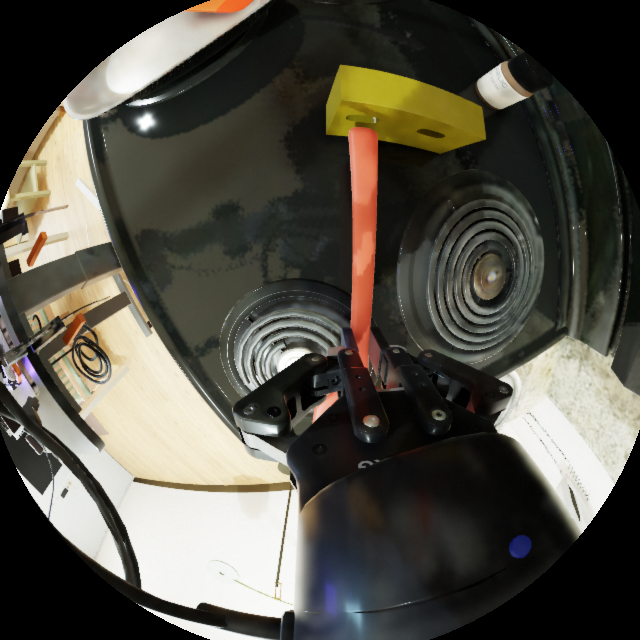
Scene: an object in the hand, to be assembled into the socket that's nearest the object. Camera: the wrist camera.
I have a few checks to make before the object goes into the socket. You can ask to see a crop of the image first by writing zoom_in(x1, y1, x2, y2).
zoom_in(270, 70, 430, 230)
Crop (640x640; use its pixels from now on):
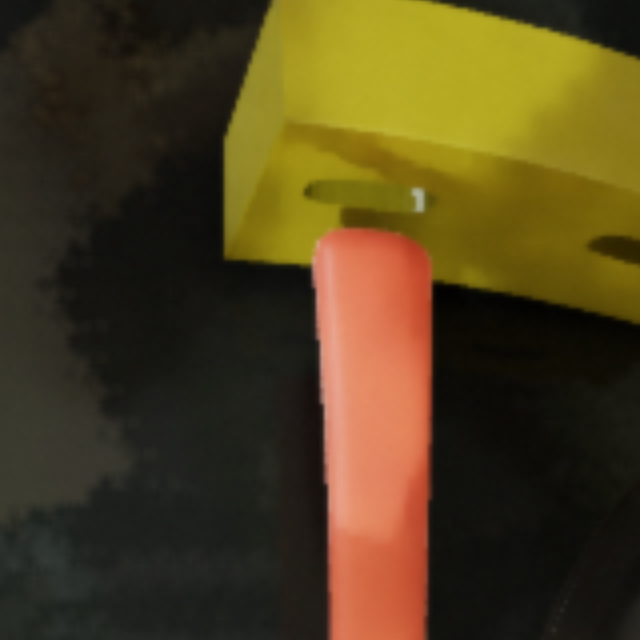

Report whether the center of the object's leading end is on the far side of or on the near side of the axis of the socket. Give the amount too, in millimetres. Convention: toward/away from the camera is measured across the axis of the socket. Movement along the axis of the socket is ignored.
Near side, 2 mm

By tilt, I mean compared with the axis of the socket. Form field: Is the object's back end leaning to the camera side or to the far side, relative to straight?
The back end leans 3° to the camera side.

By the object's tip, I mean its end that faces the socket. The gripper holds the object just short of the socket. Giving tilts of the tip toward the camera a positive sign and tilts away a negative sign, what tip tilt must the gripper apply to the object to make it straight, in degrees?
+3°

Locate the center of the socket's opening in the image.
[371, 195]

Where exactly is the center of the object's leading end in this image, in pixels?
[371, 234]

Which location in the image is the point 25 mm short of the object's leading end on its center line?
[375, 359]

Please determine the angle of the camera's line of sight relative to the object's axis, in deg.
63°

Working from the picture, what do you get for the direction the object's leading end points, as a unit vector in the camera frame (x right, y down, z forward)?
[0.00, -0.94, -0.34]

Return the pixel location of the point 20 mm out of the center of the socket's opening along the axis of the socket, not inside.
[373, 292]

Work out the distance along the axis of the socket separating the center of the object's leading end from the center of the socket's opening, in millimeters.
9 mm

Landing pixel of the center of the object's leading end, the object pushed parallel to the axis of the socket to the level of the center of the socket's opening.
[370, 190]

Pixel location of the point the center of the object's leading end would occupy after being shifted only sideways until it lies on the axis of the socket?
[372, 239]

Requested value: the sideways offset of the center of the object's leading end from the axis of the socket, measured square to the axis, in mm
2 mm
